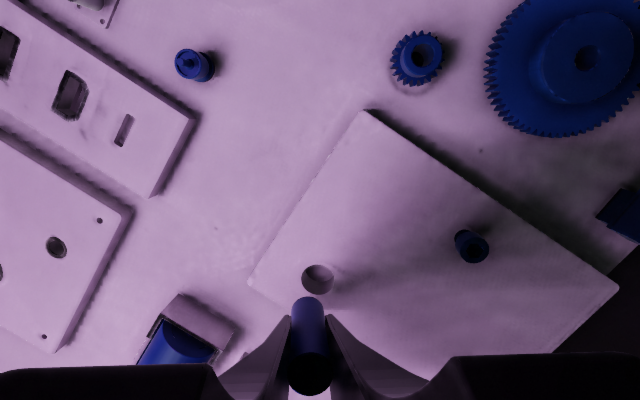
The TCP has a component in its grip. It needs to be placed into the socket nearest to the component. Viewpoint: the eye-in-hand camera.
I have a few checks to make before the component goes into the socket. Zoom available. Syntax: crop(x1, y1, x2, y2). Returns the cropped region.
crop(200, 170, 430, 400)
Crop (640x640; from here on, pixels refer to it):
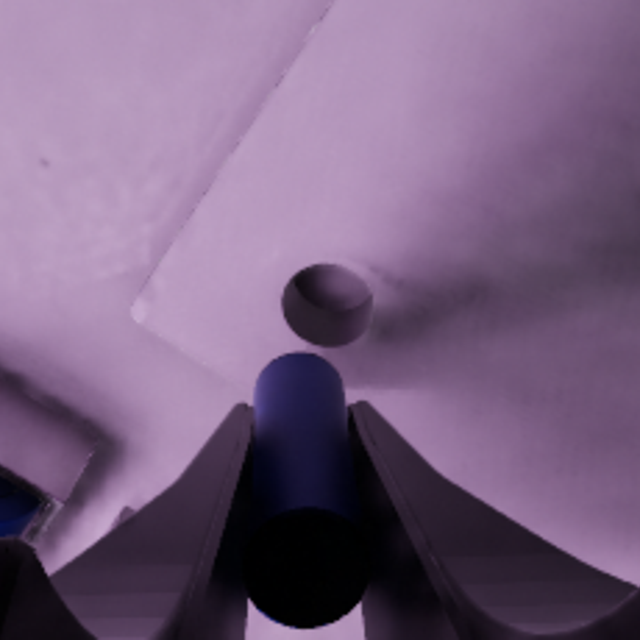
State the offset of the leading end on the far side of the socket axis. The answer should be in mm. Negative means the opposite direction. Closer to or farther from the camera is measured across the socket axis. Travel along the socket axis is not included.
+9.2
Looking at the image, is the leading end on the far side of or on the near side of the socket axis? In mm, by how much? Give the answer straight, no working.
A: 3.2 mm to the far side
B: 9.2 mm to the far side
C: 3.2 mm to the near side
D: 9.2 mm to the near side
B
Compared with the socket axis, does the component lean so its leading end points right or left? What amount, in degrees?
6 deg left
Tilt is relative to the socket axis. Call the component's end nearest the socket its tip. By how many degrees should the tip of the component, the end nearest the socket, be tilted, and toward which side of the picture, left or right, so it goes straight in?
6° to the right
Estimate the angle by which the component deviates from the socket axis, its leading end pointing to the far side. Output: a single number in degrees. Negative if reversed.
+11
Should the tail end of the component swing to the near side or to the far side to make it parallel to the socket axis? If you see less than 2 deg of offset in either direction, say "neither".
Far side
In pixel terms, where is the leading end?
[298, 394]
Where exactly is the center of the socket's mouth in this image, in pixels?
[327, 306]
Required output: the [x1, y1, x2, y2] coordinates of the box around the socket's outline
[282, 264, 373, 346]
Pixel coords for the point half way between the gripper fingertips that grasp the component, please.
[296, 422]
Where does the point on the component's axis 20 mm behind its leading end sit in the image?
[301, 451]
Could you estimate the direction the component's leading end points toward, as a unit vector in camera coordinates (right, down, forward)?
[-0.06, -0.10, 0.99]
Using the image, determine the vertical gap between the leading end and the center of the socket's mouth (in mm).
15.2
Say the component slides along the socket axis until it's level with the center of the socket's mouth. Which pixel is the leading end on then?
[308, 347]
